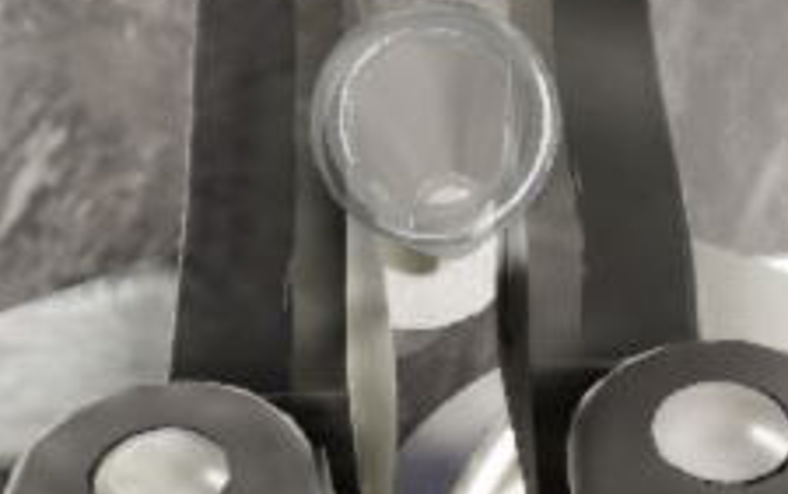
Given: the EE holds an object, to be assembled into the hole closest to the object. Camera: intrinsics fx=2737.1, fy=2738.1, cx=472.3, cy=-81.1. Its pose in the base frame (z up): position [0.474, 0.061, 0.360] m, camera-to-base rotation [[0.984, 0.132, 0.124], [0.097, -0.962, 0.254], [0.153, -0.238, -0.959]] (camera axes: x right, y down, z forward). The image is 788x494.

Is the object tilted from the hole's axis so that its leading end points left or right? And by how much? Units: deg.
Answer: Right, 8.5°
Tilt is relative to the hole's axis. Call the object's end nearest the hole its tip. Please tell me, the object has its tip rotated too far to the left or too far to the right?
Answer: Too far to the right.
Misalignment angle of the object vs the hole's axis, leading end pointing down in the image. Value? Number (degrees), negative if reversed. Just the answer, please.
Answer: -6.7
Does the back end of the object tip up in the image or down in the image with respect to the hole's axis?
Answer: Down
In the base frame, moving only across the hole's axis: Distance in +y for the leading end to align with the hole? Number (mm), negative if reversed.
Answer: 0
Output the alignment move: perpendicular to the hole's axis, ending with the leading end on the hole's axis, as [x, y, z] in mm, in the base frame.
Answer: [-3.4, -0.2, 0.0]
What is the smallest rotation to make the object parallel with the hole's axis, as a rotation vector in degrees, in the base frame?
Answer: [-8, 8, 0]
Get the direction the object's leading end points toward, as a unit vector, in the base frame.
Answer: [0.13, 0.13, -0.98]
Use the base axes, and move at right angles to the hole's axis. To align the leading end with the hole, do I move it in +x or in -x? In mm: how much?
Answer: -x, 3 mm
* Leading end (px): (450, 216)
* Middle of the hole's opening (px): (416, 219)
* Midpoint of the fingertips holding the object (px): (435, 33)
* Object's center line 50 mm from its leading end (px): (449, 206)
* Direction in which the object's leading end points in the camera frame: [0.00, 0.13, 0.99]
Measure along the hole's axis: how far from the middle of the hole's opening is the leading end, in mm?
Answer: Can't tell exactly when looking along the axis: roughly 0 to 16 mm. A side view would help.
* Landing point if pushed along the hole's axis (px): (445, 221)
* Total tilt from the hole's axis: 10.8°
